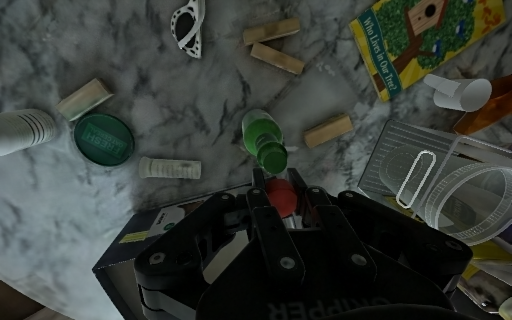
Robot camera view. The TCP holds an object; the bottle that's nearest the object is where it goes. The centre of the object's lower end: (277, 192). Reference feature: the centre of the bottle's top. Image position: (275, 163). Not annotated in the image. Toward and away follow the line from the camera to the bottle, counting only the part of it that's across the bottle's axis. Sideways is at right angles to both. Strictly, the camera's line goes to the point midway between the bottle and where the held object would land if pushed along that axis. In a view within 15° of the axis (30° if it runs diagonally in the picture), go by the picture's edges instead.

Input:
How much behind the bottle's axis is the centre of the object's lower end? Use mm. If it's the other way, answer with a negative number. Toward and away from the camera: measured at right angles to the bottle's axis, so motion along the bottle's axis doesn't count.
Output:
+9.9
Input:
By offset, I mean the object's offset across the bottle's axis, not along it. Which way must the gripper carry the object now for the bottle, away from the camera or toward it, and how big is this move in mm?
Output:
Toward the camera, 9.9 mm.
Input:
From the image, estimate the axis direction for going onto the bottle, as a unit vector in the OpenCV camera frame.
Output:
[-0.08, -0.36, 0.93]
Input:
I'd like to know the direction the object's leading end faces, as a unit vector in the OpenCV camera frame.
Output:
[-0.09, -0.36, 0.93]
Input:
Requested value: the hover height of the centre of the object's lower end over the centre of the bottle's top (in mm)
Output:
28.5 mm
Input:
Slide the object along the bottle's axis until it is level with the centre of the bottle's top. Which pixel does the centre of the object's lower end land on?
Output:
(271, 175)
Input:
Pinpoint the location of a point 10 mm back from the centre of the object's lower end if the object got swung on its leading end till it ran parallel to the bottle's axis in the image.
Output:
(279, 199)
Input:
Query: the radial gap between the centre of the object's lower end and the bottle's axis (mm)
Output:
12.0 mm
